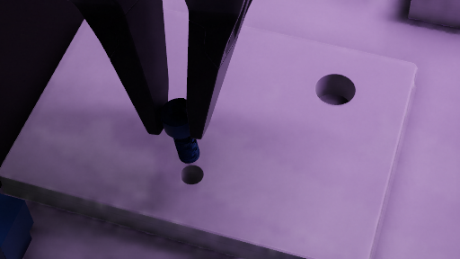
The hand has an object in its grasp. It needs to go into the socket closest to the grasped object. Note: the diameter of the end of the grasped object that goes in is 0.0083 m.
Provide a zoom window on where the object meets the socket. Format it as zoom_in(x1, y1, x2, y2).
zoom_in(110, 110, 230, 230)
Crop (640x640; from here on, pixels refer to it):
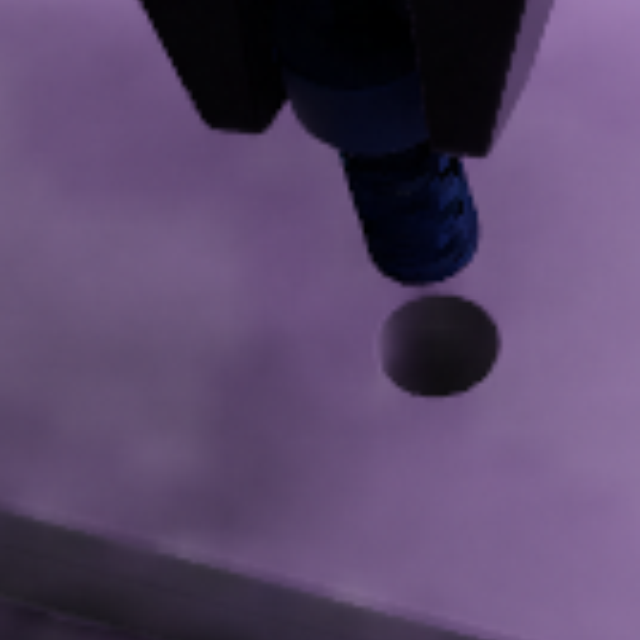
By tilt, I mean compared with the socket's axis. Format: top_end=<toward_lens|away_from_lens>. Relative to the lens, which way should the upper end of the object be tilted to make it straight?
top_end=away_from_lens
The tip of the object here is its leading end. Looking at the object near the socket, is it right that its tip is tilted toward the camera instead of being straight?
No
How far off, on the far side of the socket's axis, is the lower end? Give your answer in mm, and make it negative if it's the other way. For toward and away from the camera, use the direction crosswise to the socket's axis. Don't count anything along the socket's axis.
0.0
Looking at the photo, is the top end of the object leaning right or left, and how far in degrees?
Left, 5°
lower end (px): [425, 242]
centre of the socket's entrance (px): [437, 344]
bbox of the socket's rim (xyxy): [376, 294, 498, 395]
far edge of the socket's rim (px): [432, 294]
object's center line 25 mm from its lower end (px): [370, 43]
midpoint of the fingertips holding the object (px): [385, 111]
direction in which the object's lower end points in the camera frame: [0.11, 0.56, 0.82]
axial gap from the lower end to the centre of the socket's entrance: 13.3 mm
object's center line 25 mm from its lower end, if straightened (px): [404, 30]
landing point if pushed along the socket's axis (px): [436, 344]
